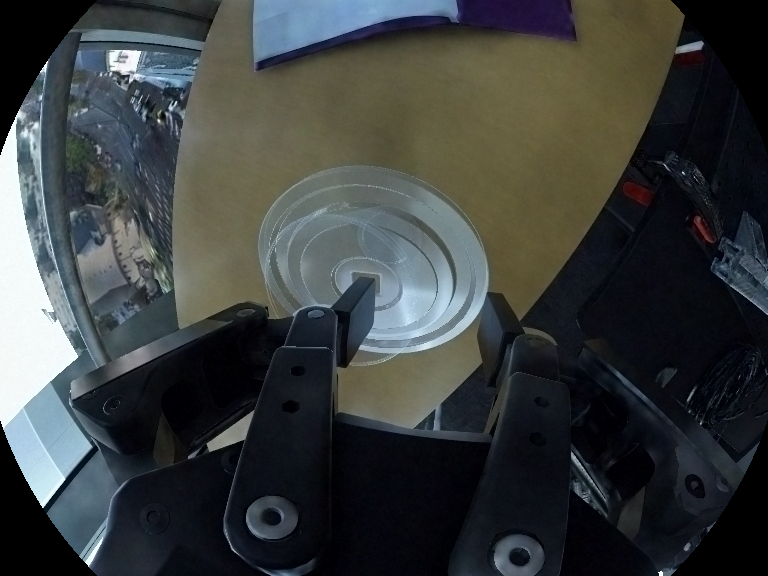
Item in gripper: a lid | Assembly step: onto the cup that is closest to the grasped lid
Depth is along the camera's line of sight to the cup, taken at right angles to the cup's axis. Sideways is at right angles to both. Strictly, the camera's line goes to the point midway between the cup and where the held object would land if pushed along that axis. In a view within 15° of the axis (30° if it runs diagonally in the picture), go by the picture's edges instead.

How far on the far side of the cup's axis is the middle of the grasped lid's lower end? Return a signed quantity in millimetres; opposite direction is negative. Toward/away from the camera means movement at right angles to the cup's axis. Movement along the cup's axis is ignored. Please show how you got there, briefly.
Leading end at (368, 278), cup at (333, 300)
Gap along the axis ≈ 18.0 mm
Pushed straight on, it lands at (380, 262)
Its miss has a component of 58.7 px to the near side
Scale that way ≈ 1.62 px/mm
Offset = 58.7 / 1.62 = 36.2 mm
So: -36.2
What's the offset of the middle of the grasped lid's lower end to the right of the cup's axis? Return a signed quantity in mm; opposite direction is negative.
6.1
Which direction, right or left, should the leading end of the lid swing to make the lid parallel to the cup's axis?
Right
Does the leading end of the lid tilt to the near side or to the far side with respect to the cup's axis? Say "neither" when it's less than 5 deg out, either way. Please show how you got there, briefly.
Leading end at (368, 278)
10 mm back along its center line: (363, 294)
If it were straight, that would be at (360, 288)
The difference has a component of 3.6 px to the far side
At about 2.08 px/mm, that's 3.6 / 2.08 = 1.7 mm
Its tail end leans asin(1.7 / 10) = 10° that way, so its leading end points to the near side
So: Near side
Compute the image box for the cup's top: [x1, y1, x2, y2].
[264, 213, 420, 365]
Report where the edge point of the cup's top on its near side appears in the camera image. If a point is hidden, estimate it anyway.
(385, 236)
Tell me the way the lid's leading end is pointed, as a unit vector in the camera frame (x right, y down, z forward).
[0.18, -0.68, 0.71]
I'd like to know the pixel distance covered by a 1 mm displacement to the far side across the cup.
1.4
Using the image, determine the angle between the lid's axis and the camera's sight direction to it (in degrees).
44
